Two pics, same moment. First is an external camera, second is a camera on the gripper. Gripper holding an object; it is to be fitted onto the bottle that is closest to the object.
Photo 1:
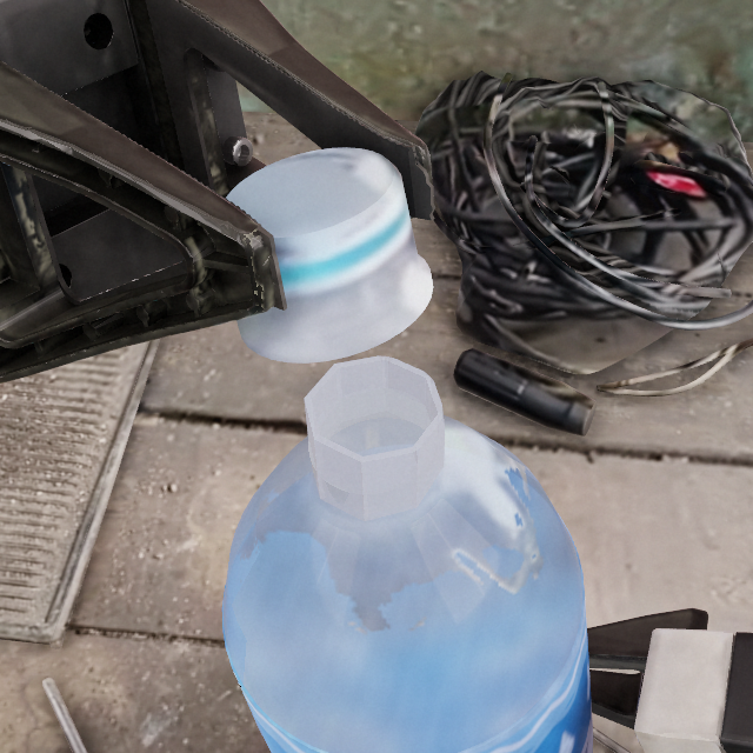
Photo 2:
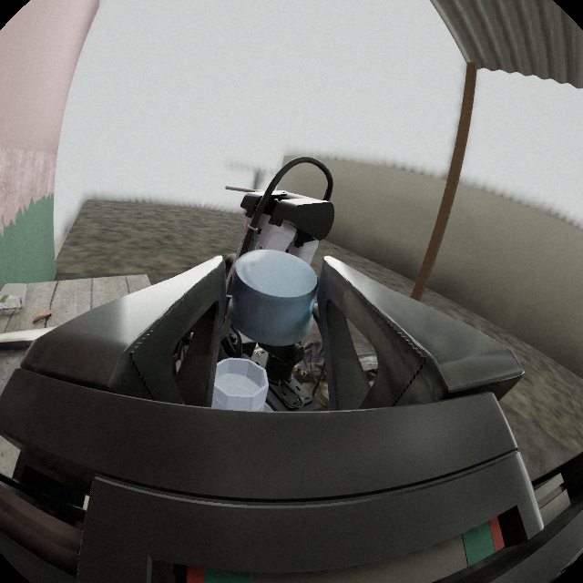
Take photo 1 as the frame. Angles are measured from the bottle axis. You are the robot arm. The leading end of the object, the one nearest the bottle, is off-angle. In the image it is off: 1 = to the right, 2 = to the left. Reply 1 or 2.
1

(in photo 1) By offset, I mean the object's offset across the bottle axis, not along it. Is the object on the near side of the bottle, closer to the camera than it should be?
Yes

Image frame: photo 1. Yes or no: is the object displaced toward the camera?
Yes

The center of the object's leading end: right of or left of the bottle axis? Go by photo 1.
left

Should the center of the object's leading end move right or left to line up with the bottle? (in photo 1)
right

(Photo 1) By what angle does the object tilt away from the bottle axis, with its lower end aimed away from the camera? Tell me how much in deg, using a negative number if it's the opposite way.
-12

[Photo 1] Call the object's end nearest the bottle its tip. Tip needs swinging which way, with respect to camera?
Away from the camera.
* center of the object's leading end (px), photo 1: (335, 302)
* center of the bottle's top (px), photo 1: (373, 406)
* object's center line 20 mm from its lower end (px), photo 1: (307, 201)
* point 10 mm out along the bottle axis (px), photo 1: (372, 373)
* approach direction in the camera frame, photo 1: [0.02, 0.66, 0.75]
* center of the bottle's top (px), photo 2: (239, 375)
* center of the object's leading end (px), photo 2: (270, 313)
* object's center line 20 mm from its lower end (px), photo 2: (279, 272)
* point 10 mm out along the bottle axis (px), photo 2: (242, 359)
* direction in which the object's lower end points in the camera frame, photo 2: [-0.20, 0.77, 0.60]
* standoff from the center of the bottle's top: 35 mm
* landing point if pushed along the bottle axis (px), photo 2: (257, 379)
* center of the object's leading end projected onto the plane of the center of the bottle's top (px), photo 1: (343, 429)
